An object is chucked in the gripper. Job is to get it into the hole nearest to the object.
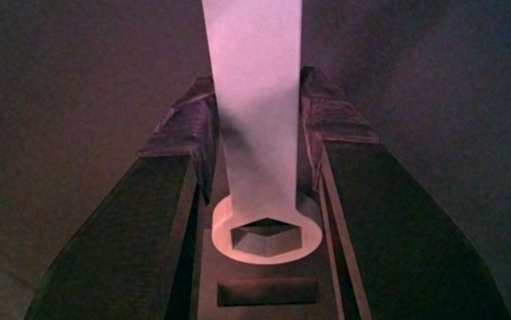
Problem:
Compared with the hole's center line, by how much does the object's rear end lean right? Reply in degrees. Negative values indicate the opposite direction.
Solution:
0.0

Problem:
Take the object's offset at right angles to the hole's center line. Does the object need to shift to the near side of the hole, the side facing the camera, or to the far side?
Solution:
near

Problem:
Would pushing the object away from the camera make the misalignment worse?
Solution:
Yes

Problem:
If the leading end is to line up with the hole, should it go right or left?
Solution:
Left

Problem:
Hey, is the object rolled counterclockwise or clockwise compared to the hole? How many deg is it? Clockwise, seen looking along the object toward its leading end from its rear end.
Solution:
0.6° clockwise

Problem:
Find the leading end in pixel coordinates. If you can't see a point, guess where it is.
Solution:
(268, 253)

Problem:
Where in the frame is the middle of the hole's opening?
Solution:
(268, 291)

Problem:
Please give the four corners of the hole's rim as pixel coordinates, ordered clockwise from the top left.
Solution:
(217, 280), (318, 276), (321, 303), (216, 307)

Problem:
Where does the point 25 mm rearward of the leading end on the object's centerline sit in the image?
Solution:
(266, 218)

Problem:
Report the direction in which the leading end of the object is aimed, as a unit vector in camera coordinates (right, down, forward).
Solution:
[0.06, 0.61, 0.79]

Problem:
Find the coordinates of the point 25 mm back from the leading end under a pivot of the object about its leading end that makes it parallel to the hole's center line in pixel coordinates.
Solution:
(266, 218)

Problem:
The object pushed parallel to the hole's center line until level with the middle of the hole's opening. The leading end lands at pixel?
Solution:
(269, 268)

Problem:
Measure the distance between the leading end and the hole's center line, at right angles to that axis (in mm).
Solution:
9.8
